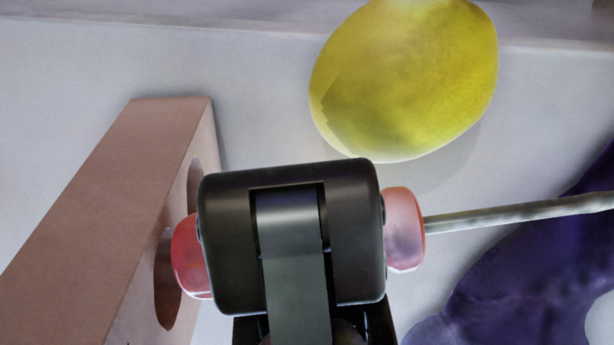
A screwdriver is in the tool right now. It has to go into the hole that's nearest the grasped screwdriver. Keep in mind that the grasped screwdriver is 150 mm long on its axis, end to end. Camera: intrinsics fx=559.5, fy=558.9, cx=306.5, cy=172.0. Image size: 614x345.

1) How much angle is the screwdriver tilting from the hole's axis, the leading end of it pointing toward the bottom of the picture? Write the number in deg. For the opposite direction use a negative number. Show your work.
Leading end at (175, 259)
50 mm back along its center line: (324, 239)
If it were straight, that would be at (325, 255)
The difference has a component of 15.9 px toward the top of the picture
At about 3.05 px/mm, that's 15.9 / 3.05 = 5.2 mm
Its back end leans asin(5.2 / 50) = 6° that way, so its leading end points toward the bottom of the picture
So: +6
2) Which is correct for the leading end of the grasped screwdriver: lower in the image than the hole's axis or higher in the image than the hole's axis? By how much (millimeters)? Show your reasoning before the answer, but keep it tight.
Leading end at (175, 259), hole at (169, 278)
Gap along the axis ≈ 2.6 mm
Pushed straight in, it lands at (167, 259)
Its miss has a component of 19.3 px toward the top of the picture
Scale that way ≈ 3.03 px/mm
Offset = 19.3 / 3.03 = 6.4 mm
So: 6.4 mm higher
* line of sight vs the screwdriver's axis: 74°
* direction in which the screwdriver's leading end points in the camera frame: [-0.99, 0.14, 0.03]
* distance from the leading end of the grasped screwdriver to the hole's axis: 6.6 mm
